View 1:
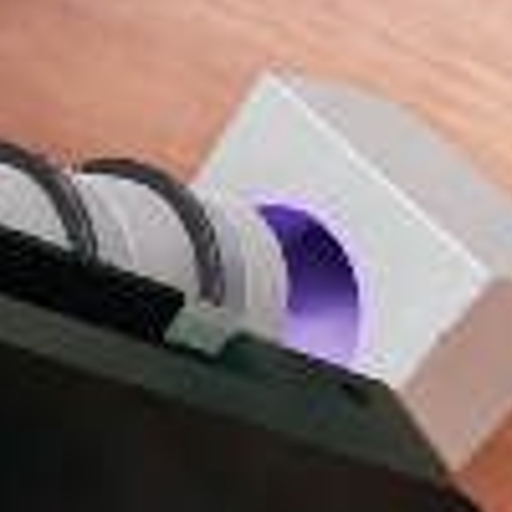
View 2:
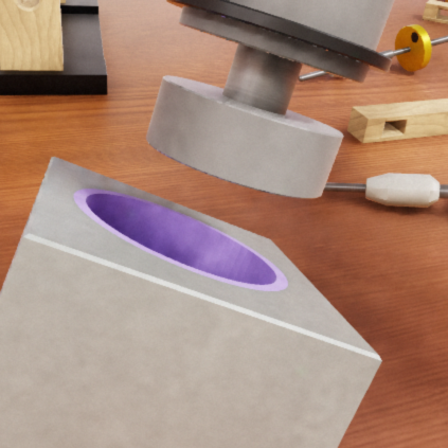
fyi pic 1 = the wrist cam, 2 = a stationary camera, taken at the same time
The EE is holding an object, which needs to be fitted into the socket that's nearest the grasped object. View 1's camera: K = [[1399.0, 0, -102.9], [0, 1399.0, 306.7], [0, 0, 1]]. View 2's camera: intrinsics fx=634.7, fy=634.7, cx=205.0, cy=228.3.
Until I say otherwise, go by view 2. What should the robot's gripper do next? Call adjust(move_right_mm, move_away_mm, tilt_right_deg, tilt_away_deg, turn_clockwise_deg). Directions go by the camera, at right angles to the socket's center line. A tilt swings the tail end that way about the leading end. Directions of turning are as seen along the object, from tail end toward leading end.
adjust(-3.8, 1.7, 5, 5, 0)
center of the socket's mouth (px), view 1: (264, 316)
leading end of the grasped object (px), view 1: (198, 290)
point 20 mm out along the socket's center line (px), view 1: (193, 312)
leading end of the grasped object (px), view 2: (233, 164)
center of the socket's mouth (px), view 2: (183, 236)
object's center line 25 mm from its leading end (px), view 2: (274, 41)
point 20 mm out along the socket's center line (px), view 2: (221, 148)
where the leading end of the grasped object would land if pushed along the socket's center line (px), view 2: (198, 244)
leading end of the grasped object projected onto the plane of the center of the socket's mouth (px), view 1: (261, 295)
